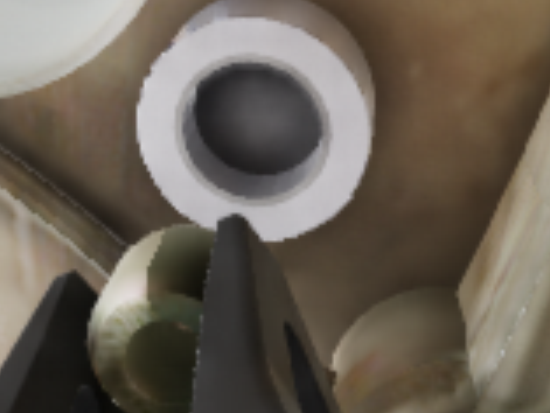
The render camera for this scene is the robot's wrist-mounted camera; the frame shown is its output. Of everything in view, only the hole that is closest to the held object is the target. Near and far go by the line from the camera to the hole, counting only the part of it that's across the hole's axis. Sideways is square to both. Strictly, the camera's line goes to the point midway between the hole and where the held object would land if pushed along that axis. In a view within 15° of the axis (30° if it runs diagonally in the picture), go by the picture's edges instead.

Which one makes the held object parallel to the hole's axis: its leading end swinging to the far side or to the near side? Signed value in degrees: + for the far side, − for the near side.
0
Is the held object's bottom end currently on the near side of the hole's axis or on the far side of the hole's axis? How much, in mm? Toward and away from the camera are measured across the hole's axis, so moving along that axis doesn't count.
Far side, 15.7 mm
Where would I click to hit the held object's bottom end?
[192, 294]
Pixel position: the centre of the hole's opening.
[251, 130]
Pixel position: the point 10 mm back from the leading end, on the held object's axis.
[179, 332]
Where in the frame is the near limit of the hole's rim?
[276, 66]
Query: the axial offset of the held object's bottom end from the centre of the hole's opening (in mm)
29.0 mm
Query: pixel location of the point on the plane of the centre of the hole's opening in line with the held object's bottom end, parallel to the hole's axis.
[225, 209]
